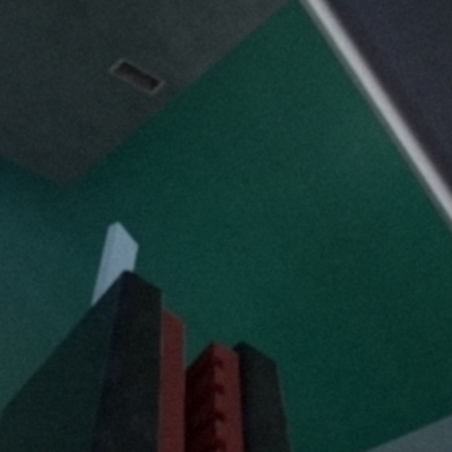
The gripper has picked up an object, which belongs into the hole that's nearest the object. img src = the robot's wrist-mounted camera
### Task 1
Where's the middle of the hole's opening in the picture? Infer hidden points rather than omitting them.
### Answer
(136, 76)

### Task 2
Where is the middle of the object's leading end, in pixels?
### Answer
(123, 236)

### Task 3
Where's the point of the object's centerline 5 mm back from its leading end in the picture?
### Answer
(117, 262)

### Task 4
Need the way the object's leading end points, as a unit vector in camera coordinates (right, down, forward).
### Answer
[0.15, -0.64, 0.76]

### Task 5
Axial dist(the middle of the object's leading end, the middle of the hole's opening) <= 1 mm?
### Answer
No

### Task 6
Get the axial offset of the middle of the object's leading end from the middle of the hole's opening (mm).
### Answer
25.2 mm

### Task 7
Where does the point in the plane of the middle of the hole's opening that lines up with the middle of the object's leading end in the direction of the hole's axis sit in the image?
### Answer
(161, 81)

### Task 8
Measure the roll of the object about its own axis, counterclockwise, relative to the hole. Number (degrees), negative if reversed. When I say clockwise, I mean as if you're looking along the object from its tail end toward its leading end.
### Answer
-21.4

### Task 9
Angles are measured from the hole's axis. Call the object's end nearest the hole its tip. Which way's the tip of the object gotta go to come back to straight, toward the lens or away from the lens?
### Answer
Toward

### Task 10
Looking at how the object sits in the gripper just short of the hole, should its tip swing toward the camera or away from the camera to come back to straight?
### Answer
Its tip should swing 16.8° toward the camera.
